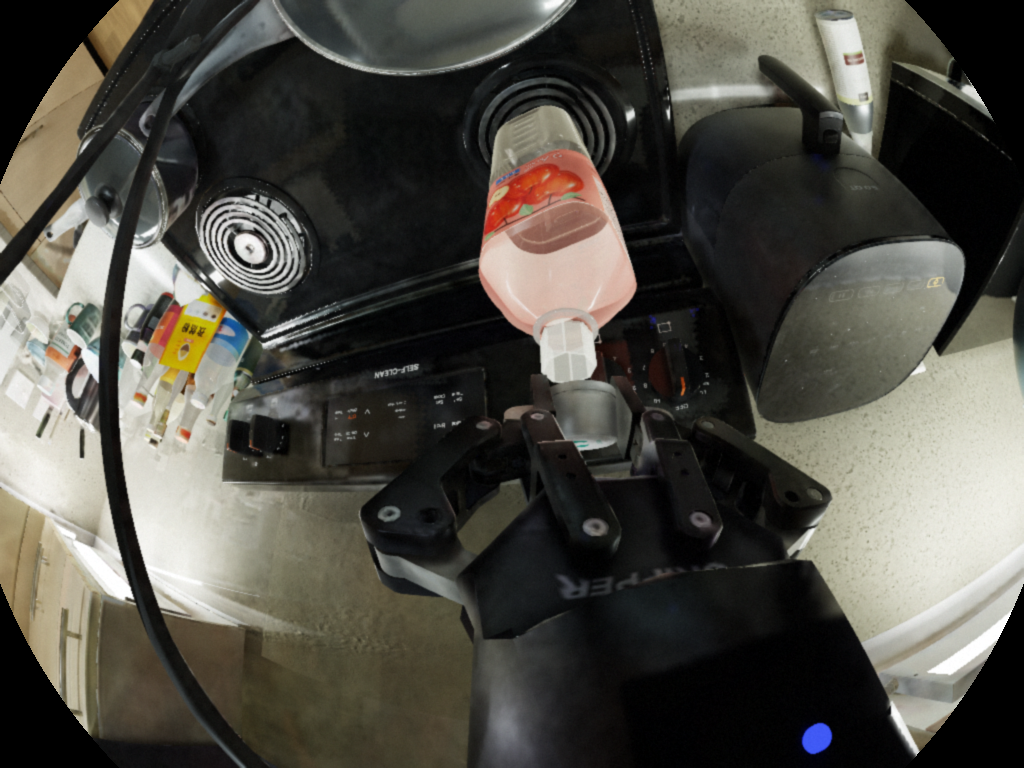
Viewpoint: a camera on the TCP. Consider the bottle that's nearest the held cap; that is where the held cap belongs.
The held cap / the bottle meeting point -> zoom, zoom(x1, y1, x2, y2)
zoom(500, 340, 650, 490)
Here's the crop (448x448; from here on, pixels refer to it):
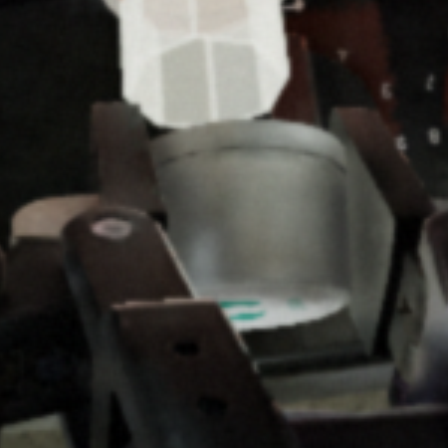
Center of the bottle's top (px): [204, 85]
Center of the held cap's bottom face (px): [239, 157]
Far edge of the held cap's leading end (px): [242, 191]
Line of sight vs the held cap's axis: 69 degrees
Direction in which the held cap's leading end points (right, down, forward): [0.01, -0.93, 0.38]
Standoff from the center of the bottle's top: 13.8 mm
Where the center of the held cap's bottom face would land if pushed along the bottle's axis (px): [232, 81]

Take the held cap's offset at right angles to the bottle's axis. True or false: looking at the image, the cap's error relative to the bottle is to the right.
True

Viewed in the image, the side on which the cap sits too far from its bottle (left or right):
Right

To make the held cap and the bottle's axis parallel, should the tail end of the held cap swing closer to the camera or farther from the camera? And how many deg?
Closer, 11 degrees

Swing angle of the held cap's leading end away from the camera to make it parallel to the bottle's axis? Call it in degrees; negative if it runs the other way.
11
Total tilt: 11 degrees
